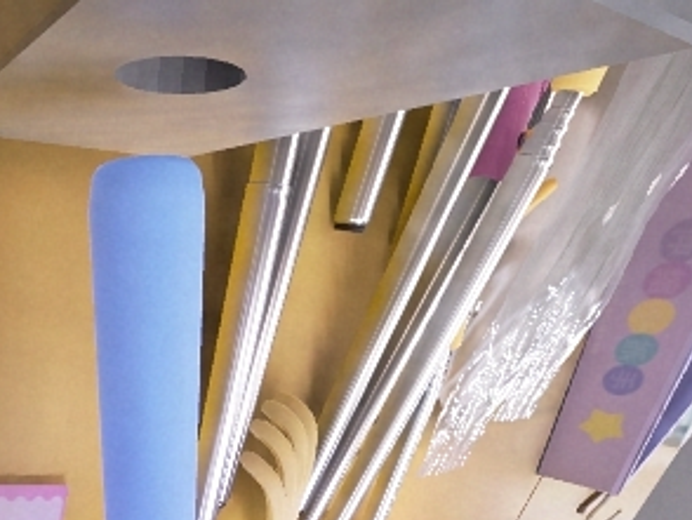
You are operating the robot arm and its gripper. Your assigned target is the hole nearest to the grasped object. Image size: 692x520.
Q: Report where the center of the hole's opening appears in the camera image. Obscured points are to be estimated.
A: (179,77)
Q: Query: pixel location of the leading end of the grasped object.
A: (145,167)
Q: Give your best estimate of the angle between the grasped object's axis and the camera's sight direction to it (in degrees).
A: 79
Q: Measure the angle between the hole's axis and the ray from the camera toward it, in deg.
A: 78
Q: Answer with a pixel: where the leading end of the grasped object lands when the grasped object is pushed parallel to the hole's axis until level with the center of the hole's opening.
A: (150,67)
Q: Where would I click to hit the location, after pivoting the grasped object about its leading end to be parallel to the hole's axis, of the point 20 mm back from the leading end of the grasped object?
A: (134,364)
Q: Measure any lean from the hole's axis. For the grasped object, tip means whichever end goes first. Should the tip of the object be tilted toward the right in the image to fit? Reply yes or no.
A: yes
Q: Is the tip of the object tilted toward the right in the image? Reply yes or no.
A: no
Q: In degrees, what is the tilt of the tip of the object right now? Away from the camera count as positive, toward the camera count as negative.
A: +4°
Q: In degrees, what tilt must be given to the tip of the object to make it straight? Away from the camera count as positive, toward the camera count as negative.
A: -4°
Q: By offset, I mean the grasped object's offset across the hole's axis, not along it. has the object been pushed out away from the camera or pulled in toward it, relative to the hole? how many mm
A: pulled in toward the camera, 3 mm
